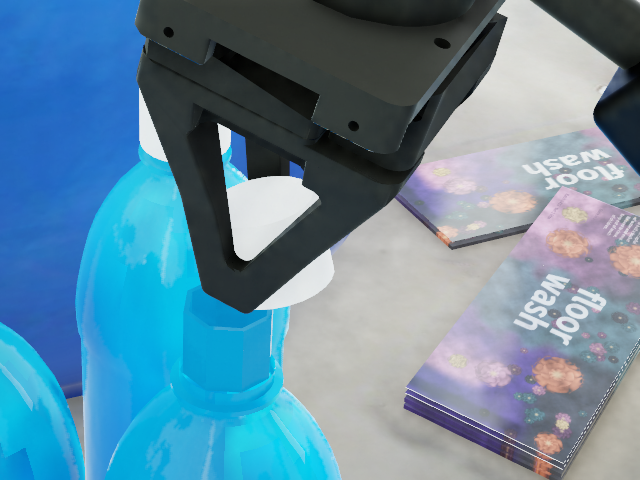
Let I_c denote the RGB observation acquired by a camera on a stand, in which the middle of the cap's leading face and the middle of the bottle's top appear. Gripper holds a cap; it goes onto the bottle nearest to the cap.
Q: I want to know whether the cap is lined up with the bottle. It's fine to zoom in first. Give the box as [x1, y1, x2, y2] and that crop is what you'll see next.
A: [70, 60, 420, 410]
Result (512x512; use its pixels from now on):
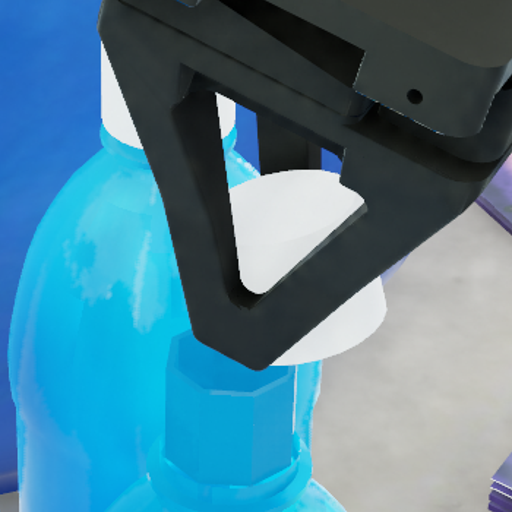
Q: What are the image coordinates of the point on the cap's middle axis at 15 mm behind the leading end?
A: [288, 250]
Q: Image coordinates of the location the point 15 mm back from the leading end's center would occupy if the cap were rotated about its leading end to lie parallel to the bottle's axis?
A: [307, 253]
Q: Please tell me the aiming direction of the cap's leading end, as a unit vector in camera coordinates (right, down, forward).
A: [0.19, 0.87, 0.46]
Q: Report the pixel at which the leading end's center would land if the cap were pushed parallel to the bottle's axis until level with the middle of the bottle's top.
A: [303, 350]
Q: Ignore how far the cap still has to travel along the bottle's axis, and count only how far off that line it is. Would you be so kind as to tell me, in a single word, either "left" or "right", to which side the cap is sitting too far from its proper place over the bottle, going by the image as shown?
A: right
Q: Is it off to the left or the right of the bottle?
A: right
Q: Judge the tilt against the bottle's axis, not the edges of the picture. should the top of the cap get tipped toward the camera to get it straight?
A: yes
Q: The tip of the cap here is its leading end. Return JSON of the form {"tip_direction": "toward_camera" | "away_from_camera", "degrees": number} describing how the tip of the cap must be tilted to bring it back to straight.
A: {"tip_direction": "away_from_camera", "degrees": 6}
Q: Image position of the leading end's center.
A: [304, 321]
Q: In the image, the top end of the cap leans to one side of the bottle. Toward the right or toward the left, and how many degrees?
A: Toward the left, 14°
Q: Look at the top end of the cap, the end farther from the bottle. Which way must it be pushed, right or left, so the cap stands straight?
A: Right
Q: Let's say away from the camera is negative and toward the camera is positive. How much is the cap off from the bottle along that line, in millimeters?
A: -2.8 mm
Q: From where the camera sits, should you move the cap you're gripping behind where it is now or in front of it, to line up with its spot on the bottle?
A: In front
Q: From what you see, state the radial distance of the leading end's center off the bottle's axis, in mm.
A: 13.3
